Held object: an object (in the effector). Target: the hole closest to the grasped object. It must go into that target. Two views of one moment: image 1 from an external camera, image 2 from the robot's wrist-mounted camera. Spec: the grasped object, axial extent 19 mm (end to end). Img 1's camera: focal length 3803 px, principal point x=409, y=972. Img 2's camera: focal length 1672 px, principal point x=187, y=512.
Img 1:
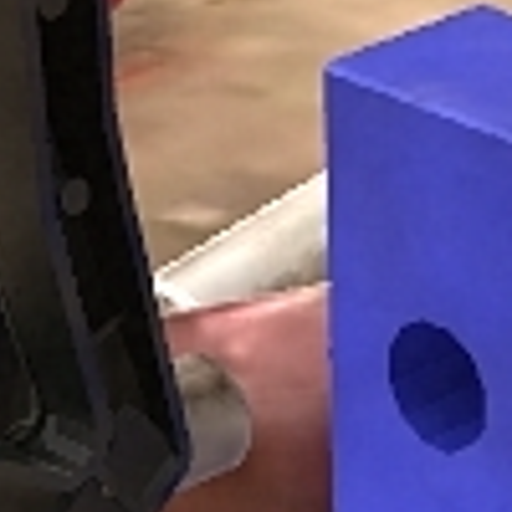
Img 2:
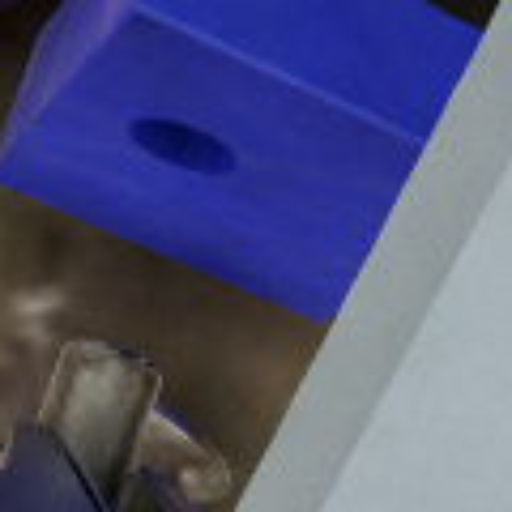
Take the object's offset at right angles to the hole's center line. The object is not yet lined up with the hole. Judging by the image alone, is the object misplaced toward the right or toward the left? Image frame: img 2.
Toward the right
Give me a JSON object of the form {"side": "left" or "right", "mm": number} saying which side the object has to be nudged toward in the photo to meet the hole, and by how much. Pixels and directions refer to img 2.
{"side": "left", "mm": 0.7}
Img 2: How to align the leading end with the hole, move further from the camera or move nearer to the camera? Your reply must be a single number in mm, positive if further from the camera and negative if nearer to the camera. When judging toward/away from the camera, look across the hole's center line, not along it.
6.6
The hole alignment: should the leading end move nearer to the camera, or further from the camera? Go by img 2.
further
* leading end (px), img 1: x=215, y=408
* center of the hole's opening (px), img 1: x=436, y=387
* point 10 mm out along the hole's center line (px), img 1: x=352, y=425
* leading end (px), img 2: x=115, y=357
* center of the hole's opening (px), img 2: x=182, y=146
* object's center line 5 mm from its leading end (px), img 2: x=98, y=405
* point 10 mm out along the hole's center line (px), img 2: x=151, y=236
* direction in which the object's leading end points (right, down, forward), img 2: [0.32, -0.93, 0.16]
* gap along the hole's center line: 24.5 mm
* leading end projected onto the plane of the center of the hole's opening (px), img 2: x=196, y=126
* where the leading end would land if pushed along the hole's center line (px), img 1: x=429, y=314
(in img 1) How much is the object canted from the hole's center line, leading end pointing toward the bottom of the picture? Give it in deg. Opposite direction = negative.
0.6
